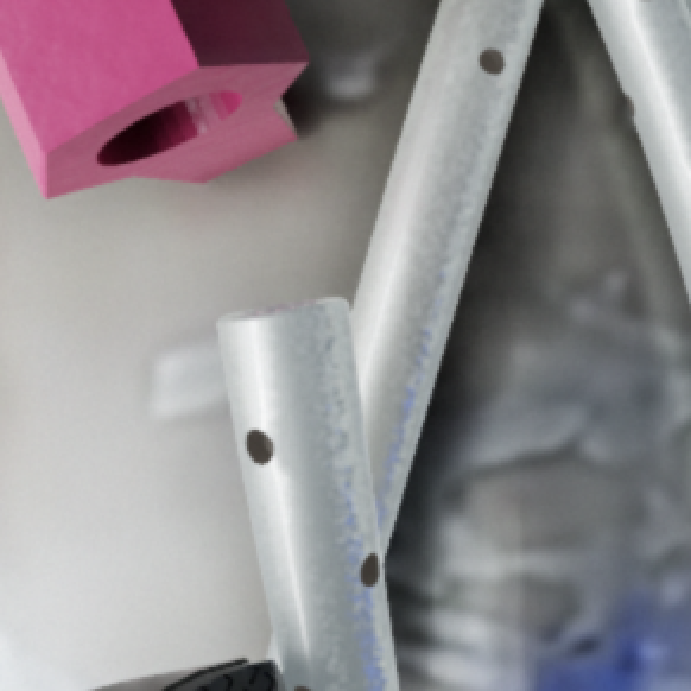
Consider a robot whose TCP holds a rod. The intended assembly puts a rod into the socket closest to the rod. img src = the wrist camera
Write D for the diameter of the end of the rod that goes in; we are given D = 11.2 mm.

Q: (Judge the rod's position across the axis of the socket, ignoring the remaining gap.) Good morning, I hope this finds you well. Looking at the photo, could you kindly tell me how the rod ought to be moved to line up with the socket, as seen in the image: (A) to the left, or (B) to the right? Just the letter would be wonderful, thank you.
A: A
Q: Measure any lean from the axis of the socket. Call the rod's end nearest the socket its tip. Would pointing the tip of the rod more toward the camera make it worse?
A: Yes
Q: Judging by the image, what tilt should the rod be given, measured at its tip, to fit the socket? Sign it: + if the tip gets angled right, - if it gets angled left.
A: -15°
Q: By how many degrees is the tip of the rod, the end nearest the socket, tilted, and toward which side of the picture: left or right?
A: 15° to the right
